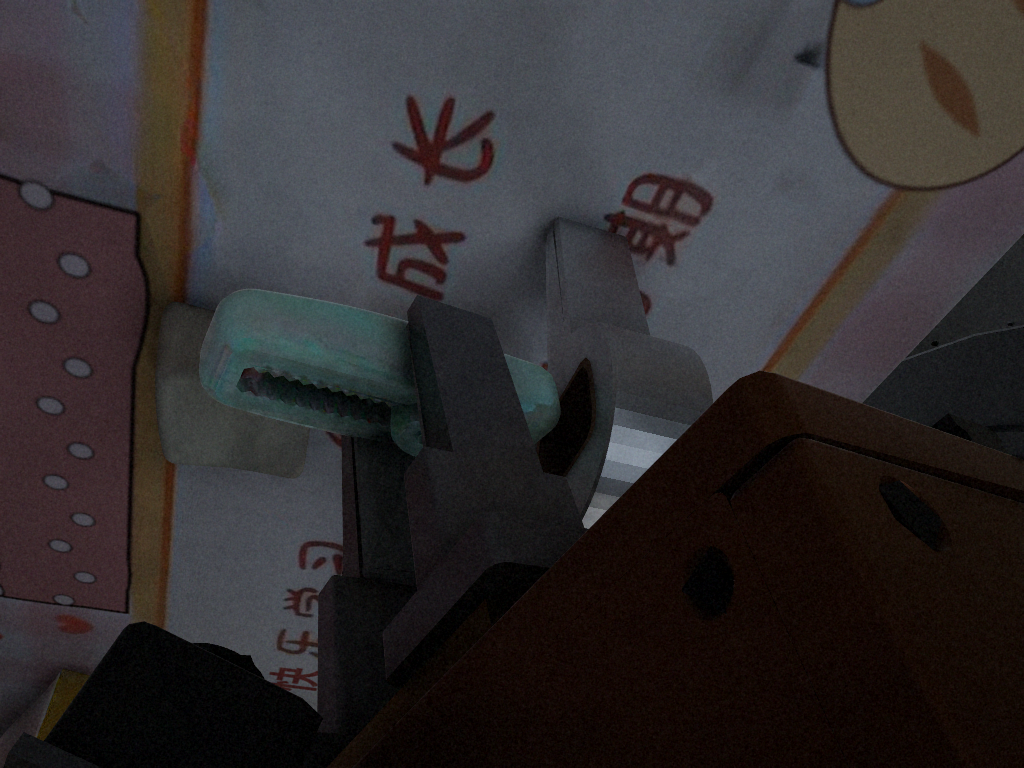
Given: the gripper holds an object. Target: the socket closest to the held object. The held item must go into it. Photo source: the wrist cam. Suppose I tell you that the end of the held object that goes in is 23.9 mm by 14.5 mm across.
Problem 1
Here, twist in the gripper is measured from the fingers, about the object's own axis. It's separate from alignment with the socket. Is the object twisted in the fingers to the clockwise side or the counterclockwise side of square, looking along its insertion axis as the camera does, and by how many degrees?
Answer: the clockwise side, 11 degrees

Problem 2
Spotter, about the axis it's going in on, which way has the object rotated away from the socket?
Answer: Clockwise

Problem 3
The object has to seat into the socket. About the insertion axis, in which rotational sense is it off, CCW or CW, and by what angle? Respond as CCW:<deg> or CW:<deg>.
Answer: CW:7

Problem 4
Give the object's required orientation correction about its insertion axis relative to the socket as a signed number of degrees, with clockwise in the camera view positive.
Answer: -7°

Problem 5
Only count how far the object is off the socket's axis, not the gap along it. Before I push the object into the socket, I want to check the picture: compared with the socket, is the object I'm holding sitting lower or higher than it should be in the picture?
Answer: higher

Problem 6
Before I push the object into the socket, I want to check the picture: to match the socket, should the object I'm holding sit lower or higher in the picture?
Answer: lower

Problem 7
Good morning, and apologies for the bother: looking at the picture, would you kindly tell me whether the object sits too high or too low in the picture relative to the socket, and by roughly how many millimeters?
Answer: Too high, by 2.1 mm

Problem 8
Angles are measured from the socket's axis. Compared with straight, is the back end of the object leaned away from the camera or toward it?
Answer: Toward the camera

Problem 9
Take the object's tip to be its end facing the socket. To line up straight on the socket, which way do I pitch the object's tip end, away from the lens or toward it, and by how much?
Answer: Toward the lens, 13°
